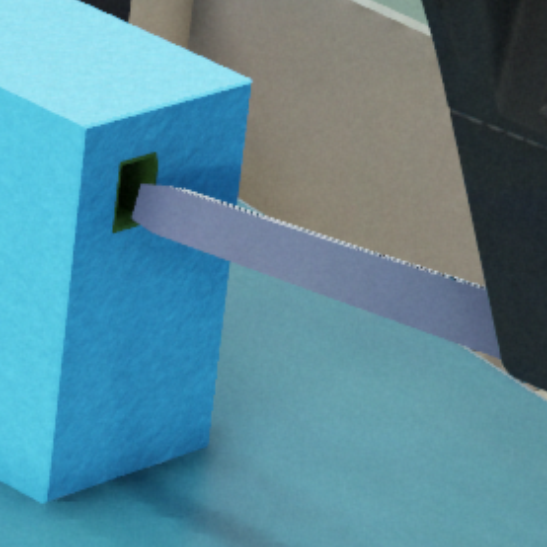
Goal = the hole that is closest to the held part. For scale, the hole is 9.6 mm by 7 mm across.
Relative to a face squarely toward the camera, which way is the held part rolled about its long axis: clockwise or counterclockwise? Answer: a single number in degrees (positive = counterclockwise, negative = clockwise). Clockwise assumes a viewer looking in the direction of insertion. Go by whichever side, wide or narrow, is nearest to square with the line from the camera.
6
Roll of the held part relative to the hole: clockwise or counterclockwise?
clockwise
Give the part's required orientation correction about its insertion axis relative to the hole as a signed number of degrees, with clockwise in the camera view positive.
-19°
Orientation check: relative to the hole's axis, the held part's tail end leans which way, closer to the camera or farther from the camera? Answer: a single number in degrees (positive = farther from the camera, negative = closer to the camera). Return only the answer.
-1
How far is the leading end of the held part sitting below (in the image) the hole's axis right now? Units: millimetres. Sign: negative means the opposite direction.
1
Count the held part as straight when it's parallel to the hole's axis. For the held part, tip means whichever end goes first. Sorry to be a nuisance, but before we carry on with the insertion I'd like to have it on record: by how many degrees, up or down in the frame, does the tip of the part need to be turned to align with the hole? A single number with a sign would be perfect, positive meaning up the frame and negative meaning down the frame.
+5°
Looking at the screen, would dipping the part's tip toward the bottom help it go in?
No
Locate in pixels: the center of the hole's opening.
(135, 192)
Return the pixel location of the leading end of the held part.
(145, 202)
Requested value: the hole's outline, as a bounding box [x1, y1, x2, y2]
[114, 155, 157, 228]
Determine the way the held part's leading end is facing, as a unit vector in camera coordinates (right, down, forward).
[-0.74, -0.29, 0.60]
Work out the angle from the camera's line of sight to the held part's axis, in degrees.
50
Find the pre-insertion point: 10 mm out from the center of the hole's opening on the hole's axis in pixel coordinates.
(186, 216)
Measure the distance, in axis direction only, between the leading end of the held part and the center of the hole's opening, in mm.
2
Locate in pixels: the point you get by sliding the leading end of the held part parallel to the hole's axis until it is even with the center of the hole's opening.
(132, 196)
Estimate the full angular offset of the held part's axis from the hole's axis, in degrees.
5
